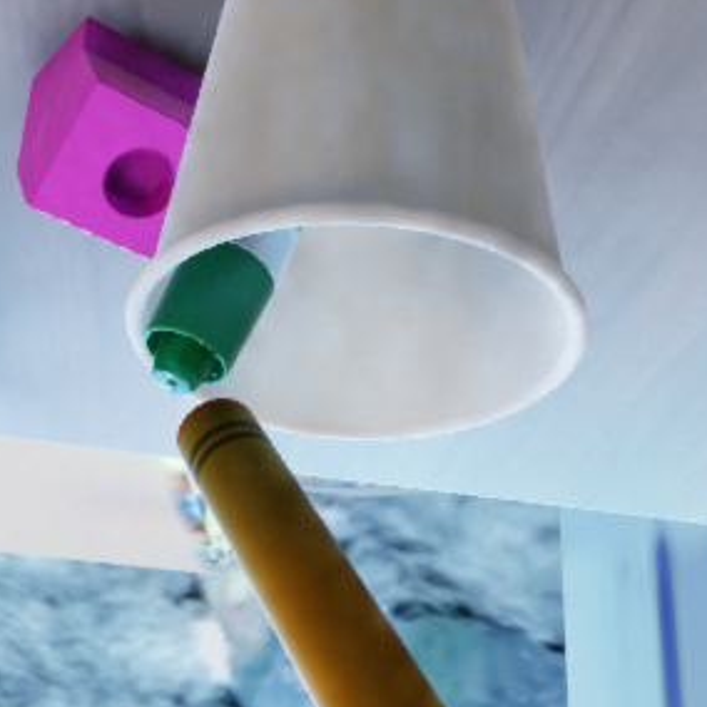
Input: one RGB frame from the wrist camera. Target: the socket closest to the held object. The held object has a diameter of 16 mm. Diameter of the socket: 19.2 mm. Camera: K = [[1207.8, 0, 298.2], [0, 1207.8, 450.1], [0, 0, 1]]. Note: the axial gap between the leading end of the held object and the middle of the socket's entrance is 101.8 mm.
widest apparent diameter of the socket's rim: 76 px
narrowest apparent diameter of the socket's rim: 69 px
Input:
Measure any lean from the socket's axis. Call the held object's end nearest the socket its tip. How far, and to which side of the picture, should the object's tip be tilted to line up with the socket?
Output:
4.9° to the right
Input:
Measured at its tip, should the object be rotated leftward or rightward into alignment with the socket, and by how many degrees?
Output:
Rightward, 4.9°
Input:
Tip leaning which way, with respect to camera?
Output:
Away from the camera.
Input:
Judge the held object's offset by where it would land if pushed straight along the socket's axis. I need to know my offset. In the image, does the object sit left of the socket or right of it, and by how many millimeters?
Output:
Left of it, 7 mm
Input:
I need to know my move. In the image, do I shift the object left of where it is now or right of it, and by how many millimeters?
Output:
Right of it, 7 mm
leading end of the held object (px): [215, 432]
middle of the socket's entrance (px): [140, 183]
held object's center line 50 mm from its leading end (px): [313, 597]
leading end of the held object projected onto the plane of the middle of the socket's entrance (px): [115, 195]
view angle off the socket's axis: 27.8 deg
